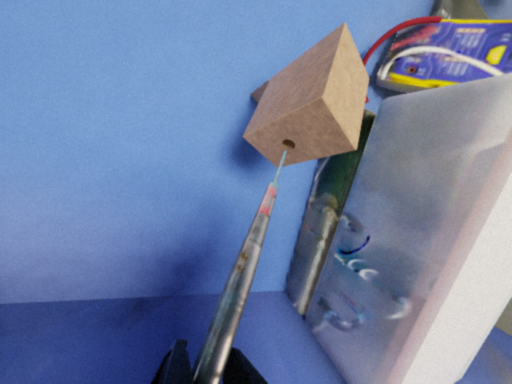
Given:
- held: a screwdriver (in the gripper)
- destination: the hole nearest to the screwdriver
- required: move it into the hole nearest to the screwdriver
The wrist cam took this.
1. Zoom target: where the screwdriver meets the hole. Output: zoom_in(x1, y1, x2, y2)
zoom_in(230, 100, 330, 200)
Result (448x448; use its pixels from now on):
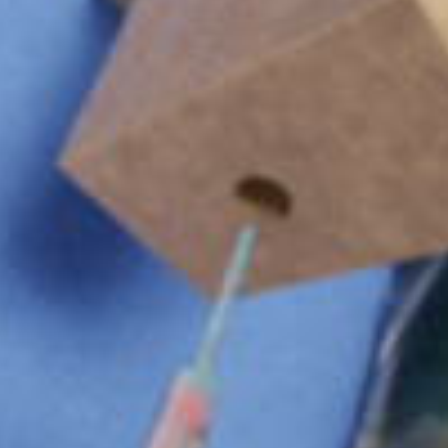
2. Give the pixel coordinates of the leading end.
[250, 230]
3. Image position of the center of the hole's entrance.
[263, 197]
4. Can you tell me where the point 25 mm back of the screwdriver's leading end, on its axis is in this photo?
[178, 432]
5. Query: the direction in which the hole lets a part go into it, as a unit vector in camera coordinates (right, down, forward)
[0.34, -0.87, 0.36]
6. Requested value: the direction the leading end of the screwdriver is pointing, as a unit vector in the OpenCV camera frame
[0.34, -0.86, 0.37]
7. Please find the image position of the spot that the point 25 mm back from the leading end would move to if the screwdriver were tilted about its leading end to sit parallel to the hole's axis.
[178, 434]
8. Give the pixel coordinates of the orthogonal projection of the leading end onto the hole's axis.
[246, 245]
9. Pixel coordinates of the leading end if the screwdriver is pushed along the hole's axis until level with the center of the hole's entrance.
[267, 181]
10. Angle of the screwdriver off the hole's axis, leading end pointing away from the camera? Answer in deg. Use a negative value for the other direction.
1
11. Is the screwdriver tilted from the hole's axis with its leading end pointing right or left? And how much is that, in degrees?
0°
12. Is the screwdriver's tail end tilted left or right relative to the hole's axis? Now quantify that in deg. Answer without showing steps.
0°
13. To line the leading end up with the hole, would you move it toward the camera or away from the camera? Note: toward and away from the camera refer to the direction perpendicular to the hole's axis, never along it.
Away
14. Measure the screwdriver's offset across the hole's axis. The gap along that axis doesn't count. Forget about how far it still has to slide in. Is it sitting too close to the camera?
Yes
